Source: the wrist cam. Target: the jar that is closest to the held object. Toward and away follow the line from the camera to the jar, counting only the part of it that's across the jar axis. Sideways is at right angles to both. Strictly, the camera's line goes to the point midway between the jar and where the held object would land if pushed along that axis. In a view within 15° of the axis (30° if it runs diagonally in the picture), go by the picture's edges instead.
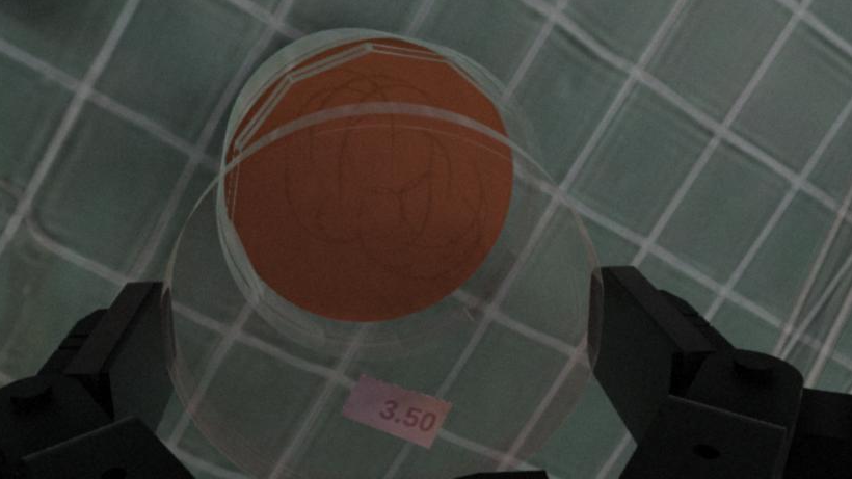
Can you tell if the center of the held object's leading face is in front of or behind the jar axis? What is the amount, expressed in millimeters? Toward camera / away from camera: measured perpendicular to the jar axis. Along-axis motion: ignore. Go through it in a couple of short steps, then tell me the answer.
Leading end at (382, 306), jar at (387, 208)
Gap along the axis ≈ 29.4 mm
Pushed straight on, it lands at (359, 256)
Its miss has a component of 28.4 px away from the viewer
Scale that way ≈ 3.99 px/mm
Offset = 28.4 / 3.99 = 7.1 mm
Answer: 7.1 mm behind
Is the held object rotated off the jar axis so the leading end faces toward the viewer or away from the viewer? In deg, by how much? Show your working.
Leading end at (382, 306)
10 mm back along its center line: (384, 332)
If it were straight, that would be at (392, 328)
The difference has a component of 0.1 px away from the viewer
At about 4.86 px/mm, that's 0.1 / 4.86 = 0.0 mm
Its tail end leans asin(0.0 / 10) = 0° that way
Answer: 0 deg
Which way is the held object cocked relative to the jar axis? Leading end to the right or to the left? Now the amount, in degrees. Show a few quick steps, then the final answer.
Leading end at (382, 306)
10 mm back along its center line: (384, 332)
If it were straight, that would be at (392, 328)
The difference has a component of 8.3 px to the left
At about 5.41 px/mm, that's 8.3 / 5.41 = 1.5 mm
Its tail end leans asin(1.5 / 10) = 9° that way, so its leading end points to the right
Answer: 9 deg right
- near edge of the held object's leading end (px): (279, 127)
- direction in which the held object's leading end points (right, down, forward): [-0.04, -0.31, 0.95]
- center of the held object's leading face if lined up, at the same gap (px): (416, 249)
